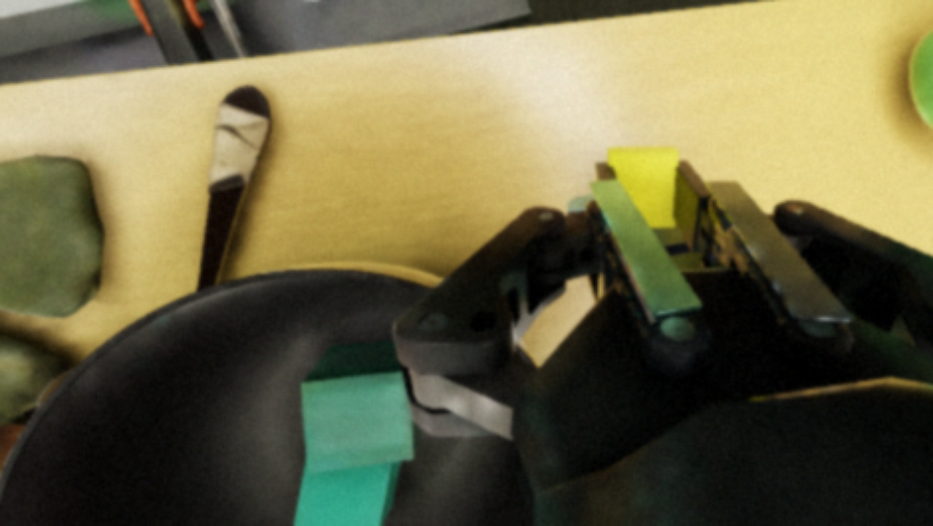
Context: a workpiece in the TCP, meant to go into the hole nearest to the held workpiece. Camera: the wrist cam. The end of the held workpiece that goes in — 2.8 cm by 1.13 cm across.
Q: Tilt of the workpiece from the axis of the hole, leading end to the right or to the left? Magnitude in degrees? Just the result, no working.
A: 9° left
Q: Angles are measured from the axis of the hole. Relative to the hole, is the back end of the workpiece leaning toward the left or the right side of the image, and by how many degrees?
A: Toward the right side, 9 degrees
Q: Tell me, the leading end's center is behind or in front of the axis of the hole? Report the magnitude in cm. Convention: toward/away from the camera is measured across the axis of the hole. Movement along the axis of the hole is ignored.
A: Hard to tell from this view: probably between 0.8 cm in front and 0.4 cm behind. A closer look or another angle would help.
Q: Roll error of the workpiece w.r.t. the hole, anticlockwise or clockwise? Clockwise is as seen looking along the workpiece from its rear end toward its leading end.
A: Clockwise
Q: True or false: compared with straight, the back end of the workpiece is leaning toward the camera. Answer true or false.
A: true
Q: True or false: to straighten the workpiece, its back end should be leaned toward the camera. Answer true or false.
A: false
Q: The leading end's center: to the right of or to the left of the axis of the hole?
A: Left
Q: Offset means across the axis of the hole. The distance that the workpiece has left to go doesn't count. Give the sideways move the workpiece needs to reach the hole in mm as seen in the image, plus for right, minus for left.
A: +16 mm
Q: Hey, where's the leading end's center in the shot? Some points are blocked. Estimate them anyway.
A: (640,223)
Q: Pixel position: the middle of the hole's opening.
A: (682,248)
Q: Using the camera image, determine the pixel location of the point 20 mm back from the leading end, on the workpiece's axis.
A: (641,178)
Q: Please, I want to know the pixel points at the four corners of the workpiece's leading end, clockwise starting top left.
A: (607,219), (670,219), (675,228), (607,227)
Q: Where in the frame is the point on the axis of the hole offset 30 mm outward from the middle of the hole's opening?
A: (673,179)
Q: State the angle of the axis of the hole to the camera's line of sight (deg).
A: 72
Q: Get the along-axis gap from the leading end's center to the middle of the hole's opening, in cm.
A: 1.3
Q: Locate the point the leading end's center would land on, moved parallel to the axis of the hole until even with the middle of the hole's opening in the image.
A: (644,254)
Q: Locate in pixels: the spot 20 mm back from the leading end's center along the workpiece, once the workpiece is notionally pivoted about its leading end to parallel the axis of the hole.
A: (633,177)
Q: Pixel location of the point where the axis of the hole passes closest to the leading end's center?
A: (678,217)
